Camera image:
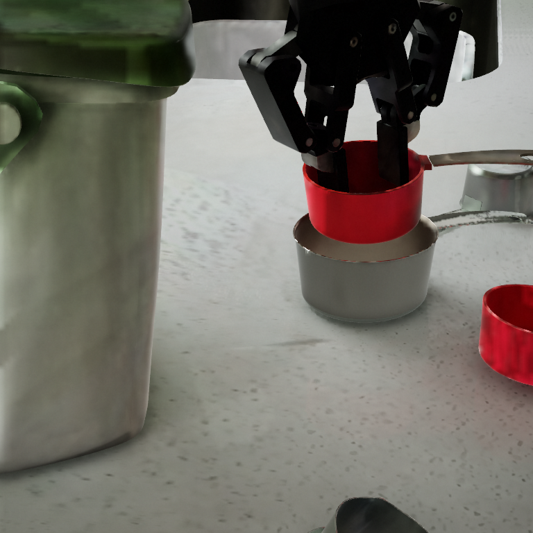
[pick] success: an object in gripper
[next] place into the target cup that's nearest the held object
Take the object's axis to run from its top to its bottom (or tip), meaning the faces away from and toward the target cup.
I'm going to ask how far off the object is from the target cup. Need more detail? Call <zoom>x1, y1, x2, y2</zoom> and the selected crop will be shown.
<zoom>263, 50, 533, 320</zoom>
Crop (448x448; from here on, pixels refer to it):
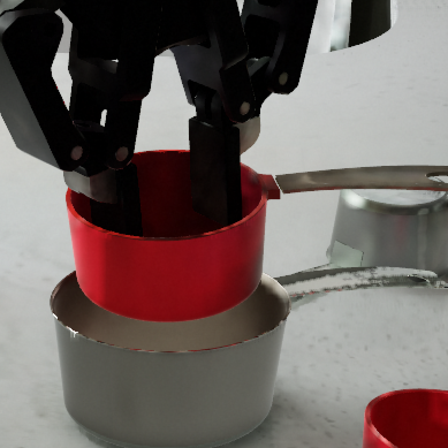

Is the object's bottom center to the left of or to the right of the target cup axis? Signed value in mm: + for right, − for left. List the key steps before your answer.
Bottom at (169, 280), target cup at (169, 300)
Gap along the axis ≈ 7.6 mm
Pushed straight in, it lands at (169, 298)
Its miss has a component of 0.8 px left
Scale that way ≈ 2.71 px/mm
Offset = 0.8 / 2.71 = 0.3 mm
Answer: -0.3

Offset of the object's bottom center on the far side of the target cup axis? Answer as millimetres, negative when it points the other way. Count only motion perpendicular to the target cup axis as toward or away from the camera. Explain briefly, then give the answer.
Bottom at (169, 280), target cup at (169, 300)
Gap along the axis ≈ 7.6 mm
Pushed straight in, it lands at (169, 298)
Its miss has a component of 1.2 px to the far side
Scale that way ≈ 1.19 px/mm
Offset = 1.2 / 1.19 = 1.0 mm
Answer: 1.0

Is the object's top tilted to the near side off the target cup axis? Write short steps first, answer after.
If it were straight, the object would be seen about 65° from end-on
It's seen about 61° from end-on
Its top leans 65 - 61 = 4° to the near side, so its bottom points to the far side
Answer: Yes

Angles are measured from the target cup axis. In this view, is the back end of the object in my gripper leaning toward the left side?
Yes

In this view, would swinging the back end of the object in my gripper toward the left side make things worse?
Yes
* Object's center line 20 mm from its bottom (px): (168, 231)
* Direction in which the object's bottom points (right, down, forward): [0.07, 0.85, 0.52]
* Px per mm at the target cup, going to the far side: 1.2
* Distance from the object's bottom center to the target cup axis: 1.0 mm
